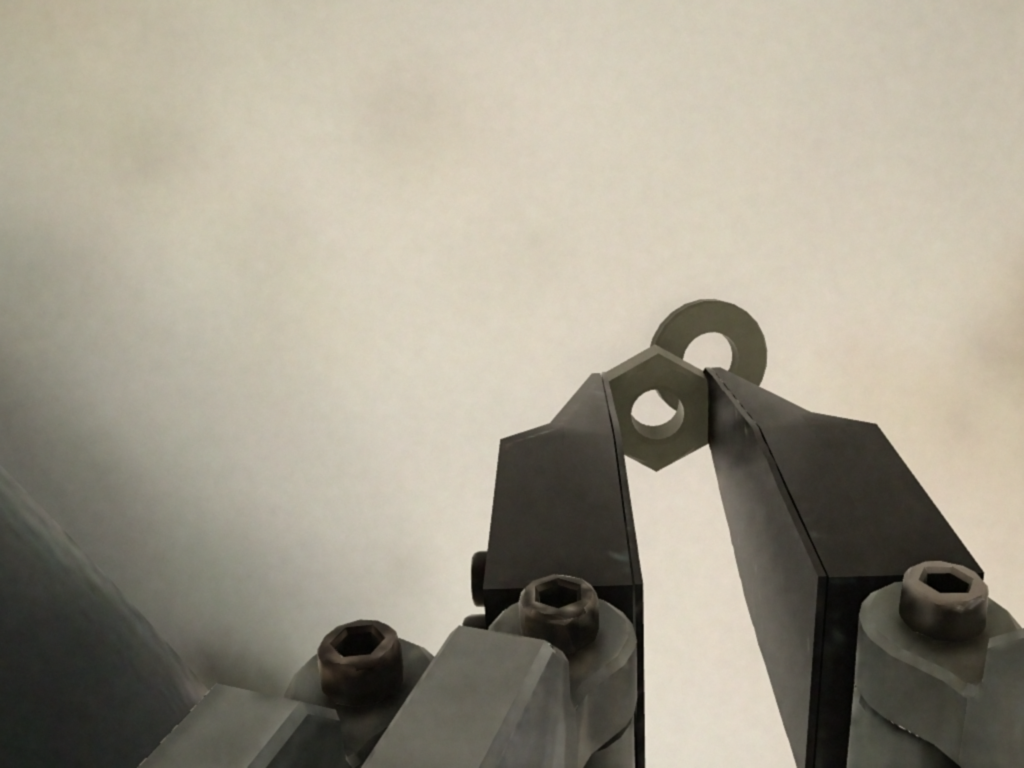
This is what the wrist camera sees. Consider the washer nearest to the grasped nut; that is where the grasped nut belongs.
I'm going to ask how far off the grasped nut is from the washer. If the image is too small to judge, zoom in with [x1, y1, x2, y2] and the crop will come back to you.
[420, 140, 900, 620]
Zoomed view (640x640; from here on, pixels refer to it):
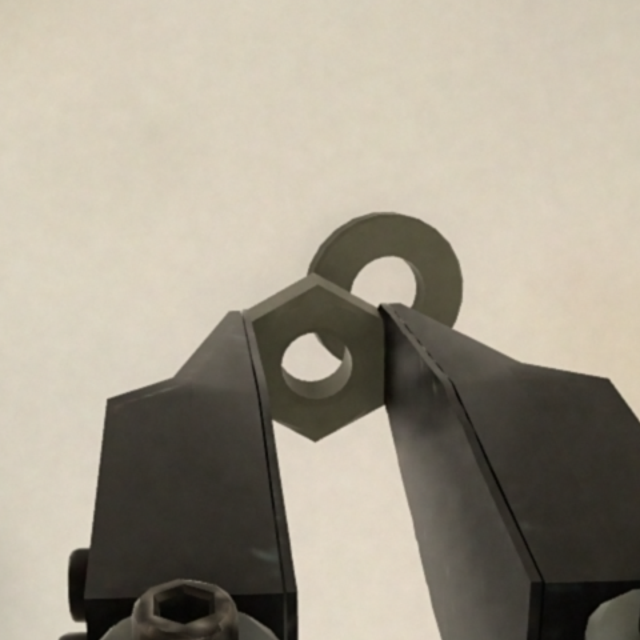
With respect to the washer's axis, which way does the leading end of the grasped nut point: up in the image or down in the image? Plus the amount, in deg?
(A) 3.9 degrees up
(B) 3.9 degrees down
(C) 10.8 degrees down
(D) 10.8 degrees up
A
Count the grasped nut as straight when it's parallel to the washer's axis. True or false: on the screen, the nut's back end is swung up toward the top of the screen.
False
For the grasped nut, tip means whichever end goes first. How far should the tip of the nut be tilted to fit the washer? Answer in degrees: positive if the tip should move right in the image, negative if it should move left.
-11.6°
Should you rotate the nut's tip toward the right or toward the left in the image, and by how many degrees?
Toward the left, 11.6°
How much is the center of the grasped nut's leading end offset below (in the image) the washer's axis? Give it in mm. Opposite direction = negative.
+3.7
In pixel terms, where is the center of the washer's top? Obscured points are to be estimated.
(387, 295)
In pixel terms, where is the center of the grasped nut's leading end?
(310, 347)
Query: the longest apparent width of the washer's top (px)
163 px
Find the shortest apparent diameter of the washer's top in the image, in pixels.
149 px
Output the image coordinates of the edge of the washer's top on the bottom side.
(384, 373)
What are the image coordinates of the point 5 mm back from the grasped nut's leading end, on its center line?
(315, 362)
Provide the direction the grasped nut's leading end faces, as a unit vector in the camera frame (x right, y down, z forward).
[0.04, -0.28, 0.96]
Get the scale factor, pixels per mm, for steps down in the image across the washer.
9.1
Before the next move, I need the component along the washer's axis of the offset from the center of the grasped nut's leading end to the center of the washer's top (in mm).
7.6 mm
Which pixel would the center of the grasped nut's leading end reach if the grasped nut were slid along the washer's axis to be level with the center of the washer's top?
(289, 332)
